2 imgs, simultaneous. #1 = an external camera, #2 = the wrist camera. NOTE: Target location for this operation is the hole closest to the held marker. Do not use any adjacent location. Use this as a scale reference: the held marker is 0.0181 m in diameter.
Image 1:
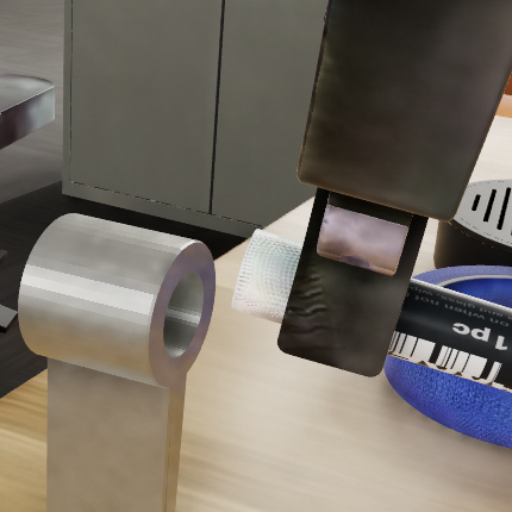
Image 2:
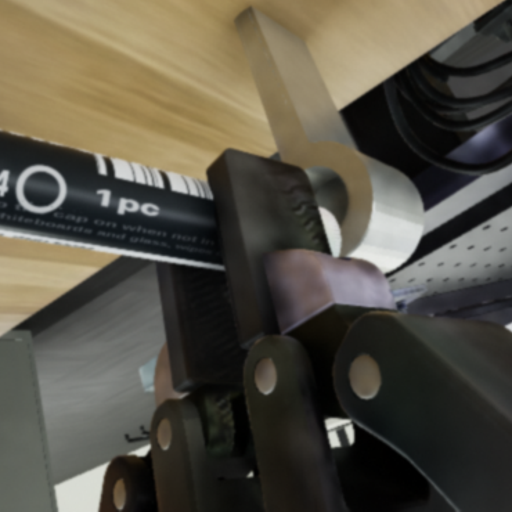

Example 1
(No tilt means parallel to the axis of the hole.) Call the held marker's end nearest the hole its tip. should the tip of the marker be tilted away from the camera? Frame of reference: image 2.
yes
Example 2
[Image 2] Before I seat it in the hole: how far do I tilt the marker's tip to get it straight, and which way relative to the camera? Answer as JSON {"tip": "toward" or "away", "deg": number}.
{"tip": "away", "deg": 15.7}
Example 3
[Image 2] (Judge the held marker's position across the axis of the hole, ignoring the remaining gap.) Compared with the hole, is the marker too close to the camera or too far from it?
Too close
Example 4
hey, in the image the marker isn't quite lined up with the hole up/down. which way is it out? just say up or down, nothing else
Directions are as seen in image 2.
down
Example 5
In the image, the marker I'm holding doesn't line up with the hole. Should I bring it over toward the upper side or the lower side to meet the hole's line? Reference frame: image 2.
upper
